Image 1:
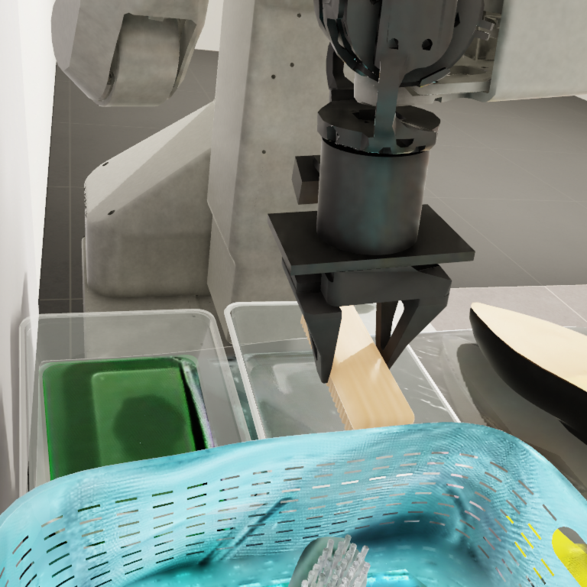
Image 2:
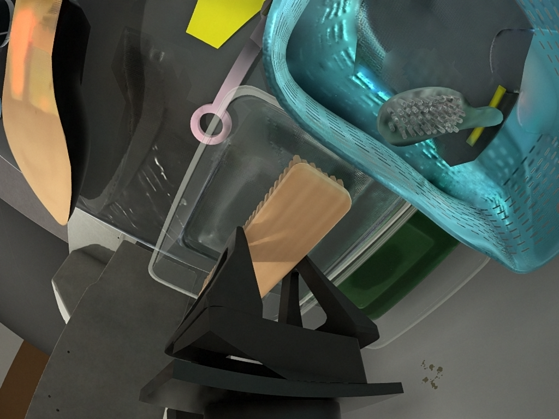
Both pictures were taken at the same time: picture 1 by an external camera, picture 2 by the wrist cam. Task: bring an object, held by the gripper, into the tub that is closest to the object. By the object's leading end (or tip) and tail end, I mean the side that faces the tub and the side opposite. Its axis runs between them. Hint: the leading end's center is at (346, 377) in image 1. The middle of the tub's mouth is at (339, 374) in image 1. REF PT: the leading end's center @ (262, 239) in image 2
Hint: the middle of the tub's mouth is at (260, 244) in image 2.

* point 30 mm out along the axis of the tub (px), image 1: (348, 338)
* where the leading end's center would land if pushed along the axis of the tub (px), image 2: (262, 237)
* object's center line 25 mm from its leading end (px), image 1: (354, 347)
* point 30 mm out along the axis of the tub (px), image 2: (255, 276)

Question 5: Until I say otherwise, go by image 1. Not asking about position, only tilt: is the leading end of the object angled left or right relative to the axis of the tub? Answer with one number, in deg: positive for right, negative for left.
-1

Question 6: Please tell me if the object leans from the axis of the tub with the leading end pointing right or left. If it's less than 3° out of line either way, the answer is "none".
none
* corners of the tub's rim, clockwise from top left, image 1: (226, 302), (378, 302), (488, 469), (279, 488)

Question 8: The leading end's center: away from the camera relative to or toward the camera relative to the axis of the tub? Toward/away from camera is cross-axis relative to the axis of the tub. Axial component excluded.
toward

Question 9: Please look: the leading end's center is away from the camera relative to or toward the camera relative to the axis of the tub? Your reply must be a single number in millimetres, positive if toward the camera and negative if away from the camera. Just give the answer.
5.2
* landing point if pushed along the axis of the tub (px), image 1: (345, 380)
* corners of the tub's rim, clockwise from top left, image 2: (242, 76), (417, 195), (270, 326), (148, 274)
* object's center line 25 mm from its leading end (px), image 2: (258, 266)

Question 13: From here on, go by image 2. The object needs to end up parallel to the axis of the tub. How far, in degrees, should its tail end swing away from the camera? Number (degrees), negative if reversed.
1

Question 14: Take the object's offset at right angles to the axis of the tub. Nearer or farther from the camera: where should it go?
farther

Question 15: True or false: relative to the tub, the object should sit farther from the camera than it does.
True

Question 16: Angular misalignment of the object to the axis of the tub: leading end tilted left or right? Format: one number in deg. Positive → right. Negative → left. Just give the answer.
1

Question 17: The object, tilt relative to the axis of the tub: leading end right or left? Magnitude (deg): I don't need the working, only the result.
right, 1°
